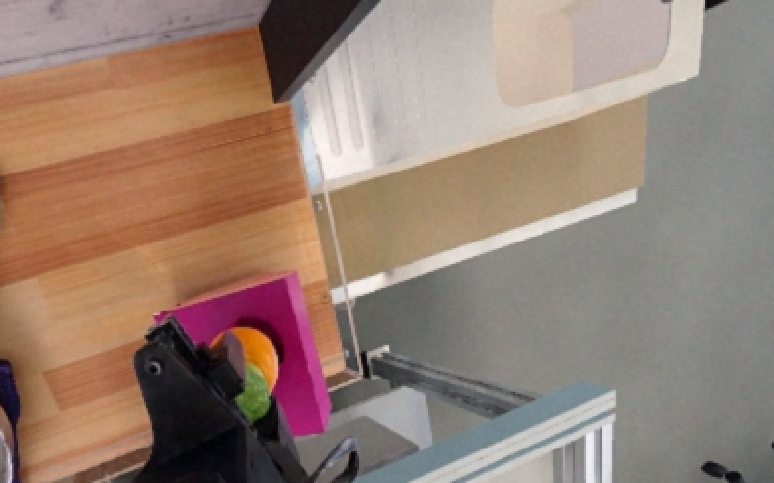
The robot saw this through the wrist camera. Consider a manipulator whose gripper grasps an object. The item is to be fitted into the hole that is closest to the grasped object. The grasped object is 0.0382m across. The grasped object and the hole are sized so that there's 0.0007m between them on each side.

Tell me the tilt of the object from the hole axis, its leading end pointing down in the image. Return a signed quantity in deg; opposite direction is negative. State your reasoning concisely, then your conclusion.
Leading end at (242, 359)
30 mm back along its center line: (239, 386)
If it were straight, that would be at (225, 377)
The difference has a component of 8.7 px down in the image
At about 1.98 px/mm, that's 8.7 / 1.98 = 4.4 mm
Its back end leans asin(4.4 / 30) = 8° that way, so its leading end points up in the image
Answer: -8

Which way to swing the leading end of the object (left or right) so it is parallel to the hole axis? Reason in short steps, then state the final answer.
Leading end at (242, 359)
30 mm back along its center line: (239, 386)
If it were straight, that would be at (225, 377)
The difference has a component of 13.8 px right
At about 2.03 px/mm, that's 13.8 / 2.03 = 6.8 mm
Its back end leans asin(6.8 / 30) = 13° that way, so its leading end points left
Answer: Right
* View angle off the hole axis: 22 deg

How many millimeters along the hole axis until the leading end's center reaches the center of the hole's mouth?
Hard to tell at this size: about 4 to 28 mm. A closer look would settle it.
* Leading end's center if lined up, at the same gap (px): (243, 358)
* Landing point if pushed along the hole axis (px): (249, 351)
